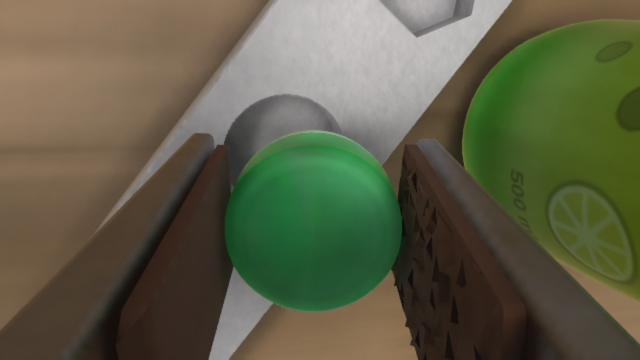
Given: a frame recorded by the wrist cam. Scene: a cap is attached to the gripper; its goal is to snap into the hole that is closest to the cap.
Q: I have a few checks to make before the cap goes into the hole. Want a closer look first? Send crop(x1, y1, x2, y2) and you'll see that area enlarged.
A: crop(150, 0, 430, 280)
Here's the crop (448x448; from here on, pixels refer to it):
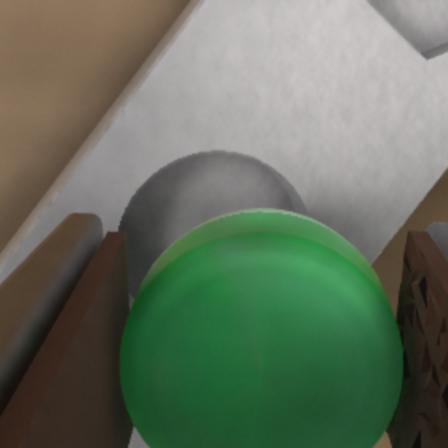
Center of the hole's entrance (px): (217, 252)
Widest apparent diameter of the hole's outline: 201 px
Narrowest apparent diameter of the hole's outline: 192 px
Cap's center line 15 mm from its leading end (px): (261, 377)
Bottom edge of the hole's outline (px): (219, 346)
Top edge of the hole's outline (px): (215, 150)
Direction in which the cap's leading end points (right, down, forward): [-0.01, -0.28, 0.96]
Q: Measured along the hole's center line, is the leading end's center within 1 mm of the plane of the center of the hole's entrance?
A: No
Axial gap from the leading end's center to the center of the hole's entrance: 29.0 mm
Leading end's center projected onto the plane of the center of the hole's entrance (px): (217, 268)
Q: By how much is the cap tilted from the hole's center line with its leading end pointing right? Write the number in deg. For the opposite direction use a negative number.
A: +14
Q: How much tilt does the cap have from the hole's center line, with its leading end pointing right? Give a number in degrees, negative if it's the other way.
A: +14
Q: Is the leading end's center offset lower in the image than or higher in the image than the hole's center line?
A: Lower
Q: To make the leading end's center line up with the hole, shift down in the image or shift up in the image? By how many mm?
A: Up, 2.6 mm
